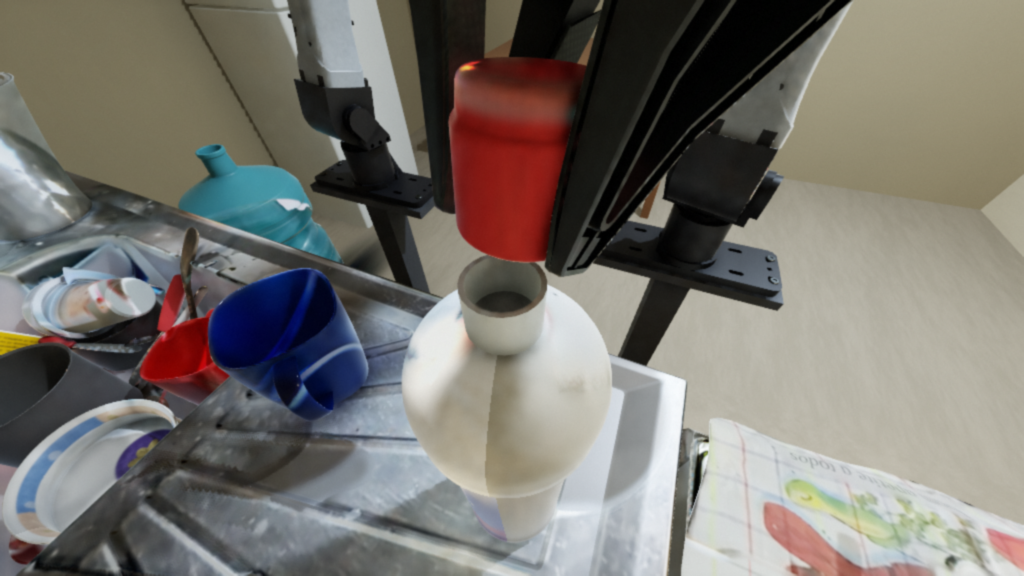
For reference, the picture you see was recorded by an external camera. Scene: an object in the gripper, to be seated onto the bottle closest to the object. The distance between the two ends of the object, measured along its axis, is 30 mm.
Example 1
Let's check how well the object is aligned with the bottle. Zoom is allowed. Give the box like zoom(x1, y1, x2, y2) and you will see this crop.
zoom(300, 40, 650, 390)
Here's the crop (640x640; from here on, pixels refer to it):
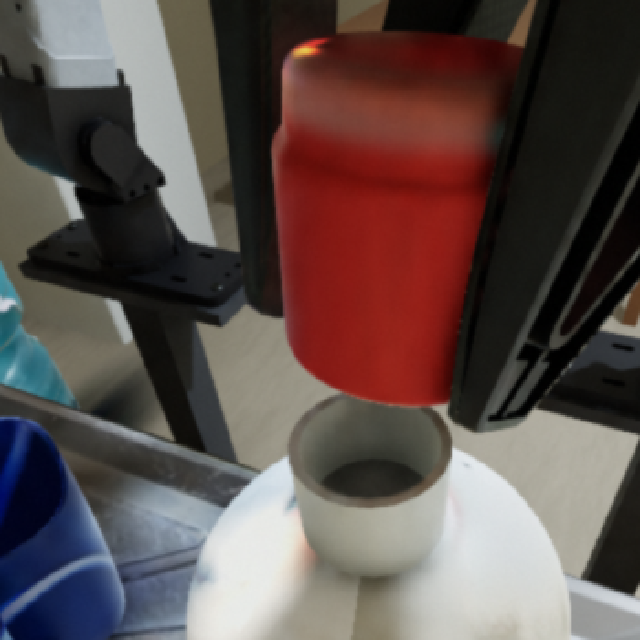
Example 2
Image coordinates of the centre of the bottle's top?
(370, 442)
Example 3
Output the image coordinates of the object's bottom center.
(404, 340)
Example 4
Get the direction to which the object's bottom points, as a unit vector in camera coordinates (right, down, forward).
[-0.05, 0.73, 0.69]
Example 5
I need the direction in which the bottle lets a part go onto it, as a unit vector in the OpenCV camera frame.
[0.02, 0.68, 0.74]
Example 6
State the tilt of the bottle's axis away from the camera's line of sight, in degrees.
44
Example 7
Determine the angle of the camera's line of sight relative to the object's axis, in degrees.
57
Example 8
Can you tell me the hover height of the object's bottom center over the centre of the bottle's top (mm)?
15.0
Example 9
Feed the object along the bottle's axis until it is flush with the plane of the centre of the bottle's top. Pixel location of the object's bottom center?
(404, 428)
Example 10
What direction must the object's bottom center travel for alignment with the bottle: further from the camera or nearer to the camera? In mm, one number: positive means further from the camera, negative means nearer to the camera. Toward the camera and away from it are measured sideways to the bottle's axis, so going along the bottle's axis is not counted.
-2.6
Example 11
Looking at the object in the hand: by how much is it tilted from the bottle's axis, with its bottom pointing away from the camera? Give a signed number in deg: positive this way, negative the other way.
-4
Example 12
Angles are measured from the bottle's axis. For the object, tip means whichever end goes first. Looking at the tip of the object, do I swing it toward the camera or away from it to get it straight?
Away
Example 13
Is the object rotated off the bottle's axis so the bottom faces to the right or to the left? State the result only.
Left
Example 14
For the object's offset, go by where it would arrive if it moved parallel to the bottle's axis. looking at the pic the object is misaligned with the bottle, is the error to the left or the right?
to the right
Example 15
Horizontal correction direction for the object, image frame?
left
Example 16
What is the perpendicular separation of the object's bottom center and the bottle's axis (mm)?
5.4
